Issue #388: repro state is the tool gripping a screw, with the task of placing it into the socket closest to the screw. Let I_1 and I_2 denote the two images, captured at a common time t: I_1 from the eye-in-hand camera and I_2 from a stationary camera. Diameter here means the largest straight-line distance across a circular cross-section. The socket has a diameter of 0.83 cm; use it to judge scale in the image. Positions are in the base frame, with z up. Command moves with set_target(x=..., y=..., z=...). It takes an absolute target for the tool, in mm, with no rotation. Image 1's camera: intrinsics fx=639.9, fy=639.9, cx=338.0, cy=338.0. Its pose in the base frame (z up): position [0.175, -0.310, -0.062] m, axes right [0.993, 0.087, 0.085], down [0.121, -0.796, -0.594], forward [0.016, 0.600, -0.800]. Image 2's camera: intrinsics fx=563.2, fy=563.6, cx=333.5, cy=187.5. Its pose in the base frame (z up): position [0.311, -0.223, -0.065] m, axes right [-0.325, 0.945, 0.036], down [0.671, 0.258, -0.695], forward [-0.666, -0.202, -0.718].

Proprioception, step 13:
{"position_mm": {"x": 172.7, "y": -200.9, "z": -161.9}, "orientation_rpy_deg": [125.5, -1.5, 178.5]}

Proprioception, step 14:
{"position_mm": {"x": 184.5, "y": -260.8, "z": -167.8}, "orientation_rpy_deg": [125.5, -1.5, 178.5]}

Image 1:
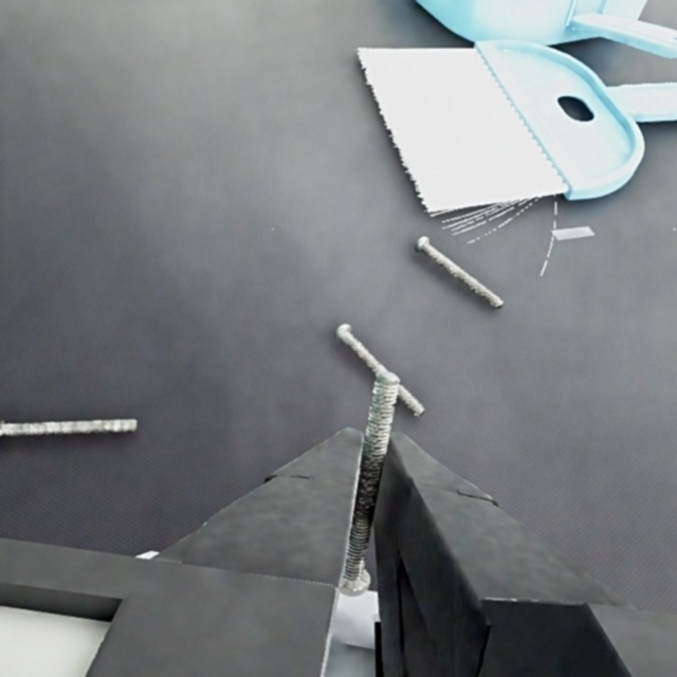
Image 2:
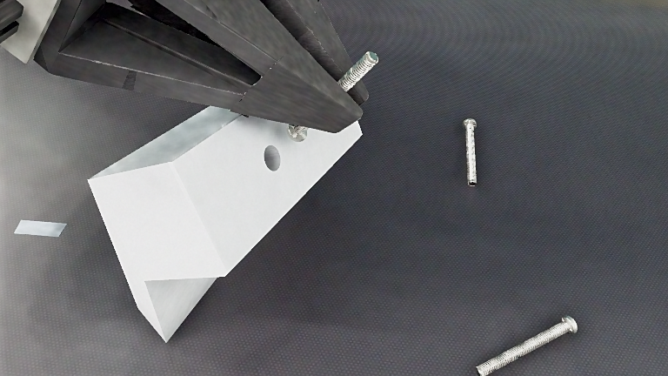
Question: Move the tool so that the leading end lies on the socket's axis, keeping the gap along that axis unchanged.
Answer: set_target(x=193.3, y=-260.0, z=-169.1)
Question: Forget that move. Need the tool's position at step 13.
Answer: {"x": 172.7, "y": -200.9, "z": -161.9}
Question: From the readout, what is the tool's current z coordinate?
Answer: -167.8
